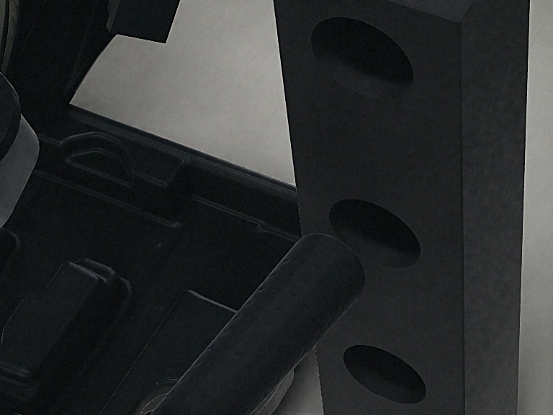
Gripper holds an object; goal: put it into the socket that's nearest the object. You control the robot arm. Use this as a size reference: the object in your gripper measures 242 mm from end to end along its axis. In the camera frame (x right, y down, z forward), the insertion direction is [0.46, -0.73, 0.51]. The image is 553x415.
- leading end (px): [332, 265]
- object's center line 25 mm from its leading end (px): [285, 317]
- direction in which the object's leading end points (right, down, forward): [0.51, -0.53, 0.67]
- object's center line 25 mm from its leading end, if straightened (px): [290, 335]
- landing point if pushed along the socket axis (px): [353, 229]
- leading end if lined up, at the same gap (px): [353, 270]
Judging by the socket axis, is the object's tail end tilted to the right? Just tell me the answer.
no
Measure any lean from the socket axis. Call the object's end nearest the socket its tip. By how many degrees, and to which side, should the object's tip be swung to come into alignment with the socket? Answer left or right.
8 degrees, left
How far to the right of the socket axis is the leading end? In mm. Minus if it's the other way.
-5.6
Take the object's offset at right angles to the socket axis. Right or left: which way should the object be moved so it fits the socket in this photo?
right
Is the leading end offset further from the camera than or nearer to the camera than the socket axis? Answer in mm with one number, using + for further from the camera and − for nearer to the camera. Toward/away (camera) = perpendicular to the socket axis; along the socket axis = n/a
3.6
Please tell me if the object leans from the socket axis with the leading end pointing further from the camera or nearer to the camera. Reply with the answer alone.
further
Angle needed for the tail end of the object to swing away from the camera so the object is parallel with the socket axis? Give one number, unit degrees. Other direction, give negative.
13
